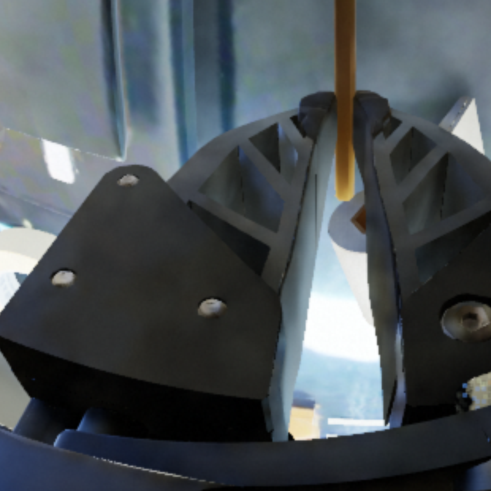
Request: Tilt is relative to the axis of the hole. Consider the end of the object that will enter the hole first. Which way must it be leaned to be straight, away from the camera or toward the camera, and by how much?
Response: Toward the camera, 3.4°

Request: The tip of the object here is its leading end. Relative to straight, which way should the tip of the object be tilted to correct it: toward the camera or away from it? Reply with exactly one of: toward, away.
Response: toward

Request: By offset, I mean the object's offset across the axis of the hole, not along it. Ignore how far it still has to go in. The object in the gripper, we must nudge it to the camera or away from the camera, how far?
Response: To the camera, 9 mm.

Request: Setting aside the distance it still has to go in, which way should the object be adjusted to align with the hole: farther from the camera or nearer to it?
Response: Nearer

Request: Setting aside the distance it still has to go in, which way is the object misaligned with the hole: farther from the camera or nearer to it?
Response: Farther

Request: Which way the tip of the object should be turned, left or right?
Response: It should be turned to the right.

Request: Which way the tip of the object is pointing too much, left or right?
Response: It points too much to the left.

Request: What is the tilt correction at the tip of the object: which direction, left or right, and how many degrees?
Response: Right, 14.8°

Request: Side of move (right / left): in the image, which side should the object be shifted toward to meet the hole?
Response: Right
